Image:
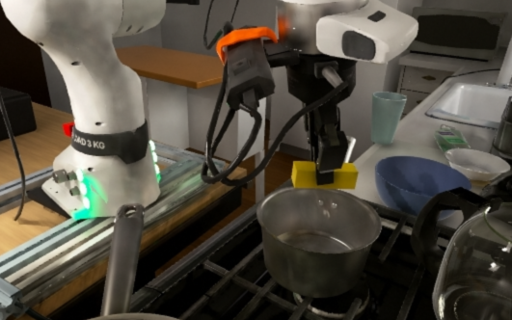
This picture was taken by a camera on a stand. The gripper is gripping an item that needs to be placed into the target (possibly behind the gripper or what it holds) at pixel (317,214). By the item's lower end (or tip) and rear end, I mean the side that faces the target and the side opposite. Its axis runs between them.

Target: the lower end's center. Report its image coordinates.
(322, 183)
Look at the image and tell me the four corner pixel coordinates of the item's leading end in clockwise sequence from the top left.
(291, 177), (349, 179), (354, 189), (294, 187)
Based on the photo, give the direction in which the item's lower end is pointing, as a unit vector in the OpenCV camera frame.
[-0.08, 0.89, 0.44]
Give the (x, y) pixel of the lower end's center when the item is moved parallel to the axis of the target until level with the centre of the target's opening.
(320, 199)
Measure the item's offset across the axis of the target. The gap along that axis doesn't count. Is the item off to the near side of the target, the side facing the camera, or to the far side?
far
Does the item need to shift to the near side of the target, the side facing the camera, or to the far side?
near
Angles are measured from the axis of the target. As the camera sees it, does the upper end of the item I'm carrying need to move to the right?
No
